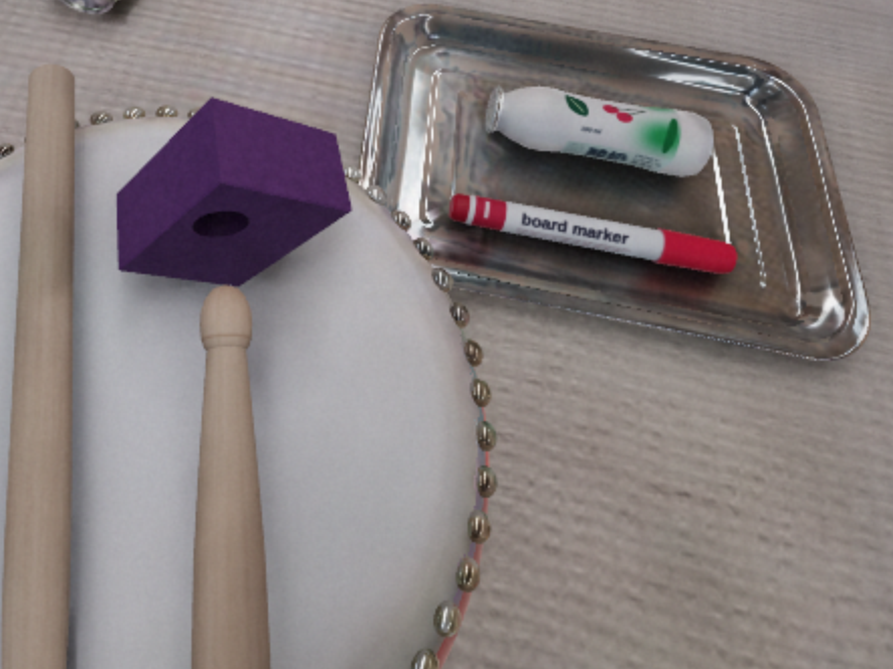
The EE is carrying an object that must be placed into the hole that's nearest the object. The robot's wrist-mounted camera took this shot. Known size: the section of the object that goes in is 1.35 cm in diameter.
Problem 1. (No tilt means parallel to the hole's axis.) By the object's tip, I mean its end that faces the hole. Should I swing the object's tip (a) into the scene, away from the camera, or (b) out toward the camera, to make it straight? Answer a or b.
a
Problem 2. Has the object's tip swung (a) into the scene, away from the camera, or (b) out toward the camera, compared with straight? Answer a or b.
b
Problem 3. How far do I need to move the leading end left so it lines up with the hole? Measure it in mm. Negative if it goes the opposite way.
-1
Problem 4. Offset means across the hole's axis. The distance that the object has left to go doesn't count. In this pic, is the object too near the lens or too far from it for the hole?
Too far
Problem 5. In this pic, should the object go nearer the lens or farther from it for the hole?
Nearer
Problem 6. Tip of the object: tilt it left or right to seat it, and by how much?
Left by 5°
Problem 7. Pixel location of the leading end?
(225, 285)
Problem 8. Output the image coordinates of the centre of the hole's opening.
(220, 224)
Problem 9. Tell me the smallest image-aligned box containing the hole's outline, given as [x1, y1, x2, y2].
[192, 211, 249, 236]
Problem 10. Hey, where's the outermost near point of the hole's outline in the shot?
(219, 211)
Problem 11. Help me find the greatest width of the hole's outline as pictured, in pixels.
57
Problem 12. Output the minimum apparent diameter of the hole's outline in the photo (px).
25
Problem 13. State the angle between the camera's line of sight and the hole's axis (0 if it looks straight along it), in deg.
64
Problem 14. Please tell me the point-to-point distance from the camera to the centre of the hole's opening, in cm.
20.3 cm
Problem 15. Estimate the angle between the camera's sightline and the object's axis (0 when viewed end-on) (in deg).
75
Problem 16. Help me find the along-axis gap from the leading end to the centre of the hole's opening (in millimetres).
17
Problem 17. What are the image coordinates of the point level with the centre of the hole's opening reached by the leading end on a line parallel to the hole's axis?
(219, 228)
